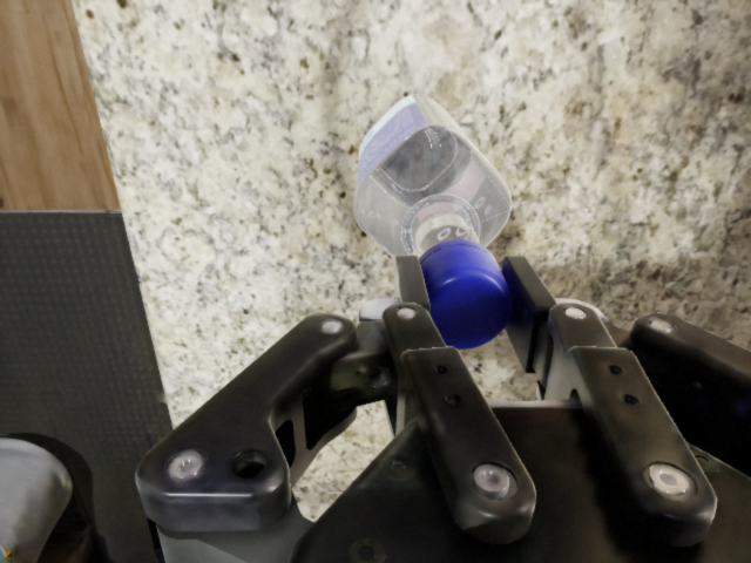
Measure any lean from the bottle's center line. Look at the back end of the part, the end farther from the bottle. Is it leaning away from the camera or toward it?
Away

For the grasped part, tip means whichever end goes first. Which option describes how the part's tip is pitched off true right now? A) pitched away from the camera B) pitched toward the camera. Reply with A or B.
B

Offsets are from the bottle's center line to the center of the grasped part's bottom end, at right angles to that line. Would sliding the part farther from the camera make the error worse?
Yes

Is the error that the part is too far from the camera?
Yes

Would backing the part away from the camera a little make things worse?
Yes
